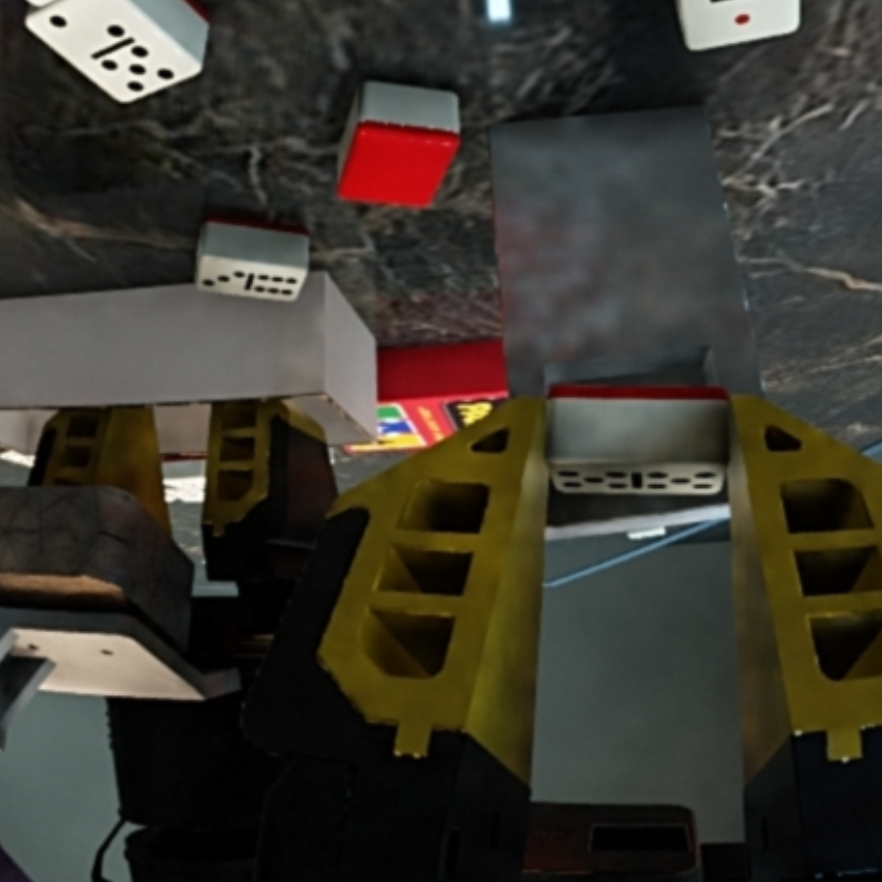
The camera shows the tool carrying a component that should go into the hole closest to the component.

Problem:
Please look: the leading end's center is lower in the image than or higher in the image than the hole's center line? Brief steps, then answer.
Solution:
Leading end at [638, 459], hole at [634, 397]
Gap along the axis ≈ 10.3 mm
Pushed straight in, it lands at [635, 471]
Its miss has a component of 74.0 px toward the bottom of the picture
Scale that way ≈ 5.02 px/mm
Offset = 74.0 / 5.02 = 14.7 mm
So: lower

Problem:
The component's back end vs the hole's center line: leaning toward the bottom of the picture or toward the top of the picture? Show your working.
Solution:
Leading end at [638, 459]
20 mm back along its center line: [637, 426]
If it were straight, that would be at [646, 431]
The difference has a component of 4.5 px toward the top of the picture
At about 6.08 px/mm, that's 4.5 / 6.08 = 0.7 mm
Its back end leans asin(0.7 / 20) = 2° that way, so its leading end points toward the bottom of the picture
So: up

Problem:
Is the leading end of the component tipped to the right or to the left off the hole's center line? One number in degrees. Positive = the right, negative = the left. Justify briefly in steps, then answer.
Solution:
Leading end at [638, 459]
20 mm back along its center line: [637, 426]
If it were straight, that would be at [646, 431]
The difference has a component of 8.9 px to the left
At about 6.38 px/mm, that's 8.9 / 6.38 = 1.4 mm
Its back end leans asin(1.4 / 20) = 4° that way, so its leading end points to the right
So: 4

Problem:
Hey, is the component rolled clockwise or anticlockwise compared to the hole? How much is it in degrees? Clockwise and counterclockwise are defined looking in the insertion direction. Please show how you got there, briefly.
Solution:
Across its leading end, its midline runs from [557, 457] to [719, 459]
Matched to the hole, that would run from [558, 469] to [718, 447]
So it's rolled about 9° clockwise
So: clockwise, 9 deg
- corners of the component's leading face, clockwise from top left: [559, 422], [719, 424], [720, 495], [556, 493]
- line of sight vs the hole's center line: 17 deg
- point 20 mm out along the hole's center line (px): [640, 364]
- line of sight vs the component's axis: 15 deg
